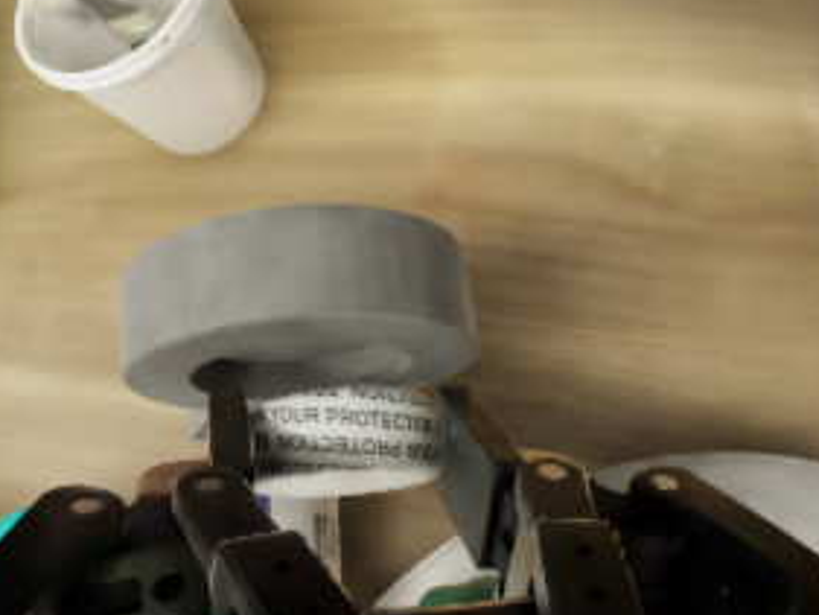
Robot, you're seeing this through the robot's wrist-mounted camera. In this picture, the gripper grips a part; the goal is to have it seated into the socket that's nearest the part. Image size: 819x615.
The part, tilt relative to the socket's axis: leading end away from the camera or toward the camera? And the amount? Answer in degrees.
away, 1°

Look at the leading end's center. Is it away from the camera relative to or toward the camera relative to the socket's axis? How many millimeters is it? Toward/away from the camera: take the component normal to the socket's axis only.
Unclear from this view: somewhere between 3.0 mm toward and 8.0 mm away. A closer look or another angle would help.
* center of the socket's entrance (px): [300, 374]
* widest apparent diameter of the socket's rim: 224 px
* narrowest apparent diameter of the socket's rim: 56 px
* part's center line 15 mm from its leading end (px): [345, 482]
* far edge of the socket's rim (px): [304, 398]
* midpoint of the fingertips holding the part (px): [337, 430]
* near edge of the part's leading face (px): [339, 385]
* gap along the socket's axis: 7.6 mm
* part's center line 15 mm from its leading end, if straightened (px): [345, 483]
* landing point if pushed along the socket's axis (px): [336, 373]
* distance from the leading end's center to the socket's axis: 7.5 mm
